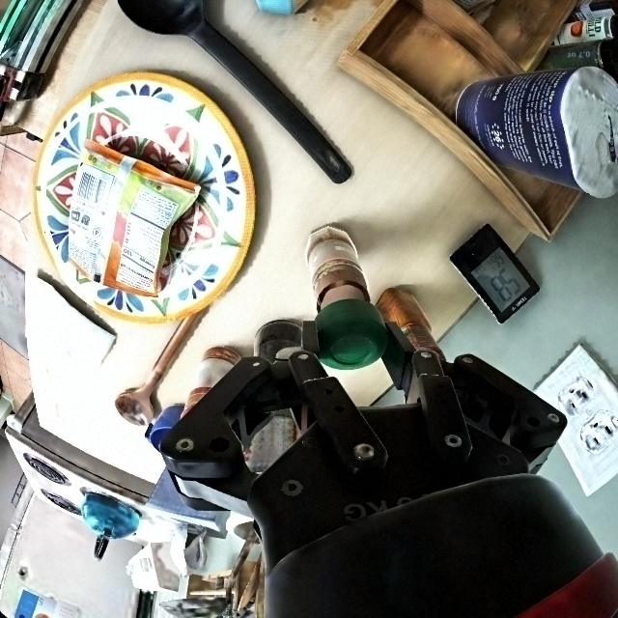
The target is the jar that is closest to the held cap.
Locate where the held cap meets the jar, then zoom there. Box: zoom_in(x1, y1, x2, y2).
zoom_in(300, 250, 410, 360)
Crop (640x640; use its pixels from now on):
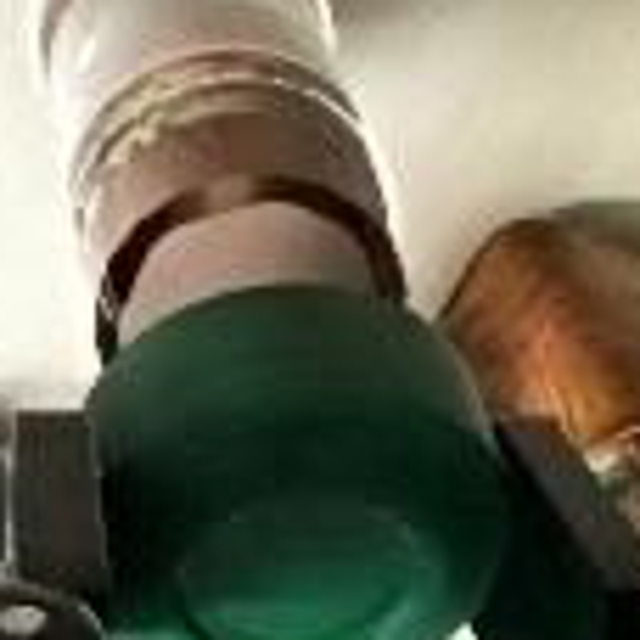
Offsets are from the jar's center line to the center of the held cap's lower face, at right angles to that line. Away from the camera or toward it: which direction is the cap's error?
Toward the camera.
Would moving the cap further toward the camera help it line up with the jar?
No
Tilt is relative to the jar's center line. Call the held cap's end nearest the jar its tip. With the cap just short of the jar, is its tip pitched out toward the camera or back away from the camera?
Out toward the camera
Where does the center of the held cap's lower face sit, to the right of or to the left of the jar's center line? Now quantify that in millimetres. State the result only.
left, 0.3 mm
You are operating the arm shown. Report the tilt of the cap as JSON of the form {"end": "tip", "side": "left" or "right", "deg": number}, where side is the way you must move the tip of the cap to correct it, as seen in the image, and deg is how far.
{"end": "tip", "side": "left", "deg": 3.3}
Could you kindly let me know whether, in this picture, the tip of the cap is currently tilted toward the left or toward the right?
The tip is tilted toward the right.
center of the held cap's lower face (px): (278, 441)
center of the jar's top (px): (251, 320)
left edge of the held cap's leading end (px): (79, 482)
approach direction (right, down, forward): [-0.03, -0.53, 0.85]
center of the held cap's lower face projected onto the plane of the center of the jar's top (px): (244, 305)
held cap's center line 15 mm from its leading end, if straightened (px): (301, 535)
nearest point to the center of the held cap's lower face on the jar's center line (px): (285, 457)
